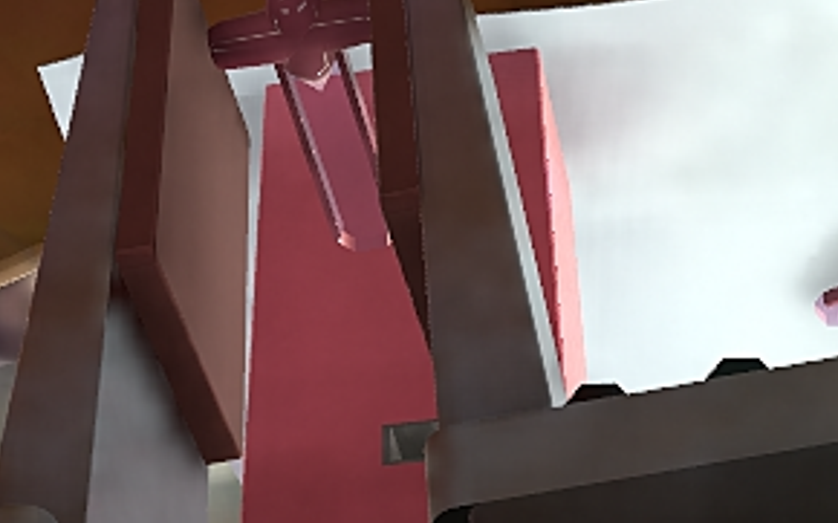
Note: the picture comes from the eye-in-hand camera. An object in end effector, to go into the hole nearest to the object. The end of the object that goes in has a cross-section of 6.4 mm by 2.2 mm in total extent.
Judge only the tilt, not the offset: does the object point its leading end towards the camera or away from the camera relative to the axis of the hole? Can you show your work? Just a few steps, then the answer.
Leading end at [371, 242]
20 mm back along its center line: [317, 78]
If it were straight, that would be at [324, 99]
The difference has a component of 24.2 px away from the camera
At about 7.5 px/mm, that's 24.2 / 7.5 = 3.2 mm
Its rear end leans asin(3.2 / 20) = 9° that way, so its leading end points towards the camera
=> towards

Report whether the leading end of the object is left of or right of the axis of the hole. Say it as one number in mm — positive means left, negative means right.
-0.7

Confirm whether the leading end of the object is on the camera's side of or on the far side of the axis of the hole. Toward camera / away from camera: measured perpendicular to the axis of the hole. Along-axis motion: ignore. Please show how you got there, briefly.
Leading end at [371, 242], hole at [430, 440]
Gap along the axis ≈ 34.6 mm
Pushed straight in, it lands at [440, 451]
Its miss has a component of 13.9 px towards the camera
Scale that way ≈ 7.61 px/mm
Offset = 13.9 / 7.61 = 1.8 mm
=> camera's side

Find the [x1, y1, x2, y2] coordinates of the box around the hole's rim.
[391, 419, 470, 461]

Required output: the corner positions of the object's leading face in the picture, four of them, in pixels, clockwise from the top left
[344, 241], [400, 231], [400, 244], [343, 254]

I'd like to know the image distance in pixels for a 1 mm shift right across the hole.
9.3
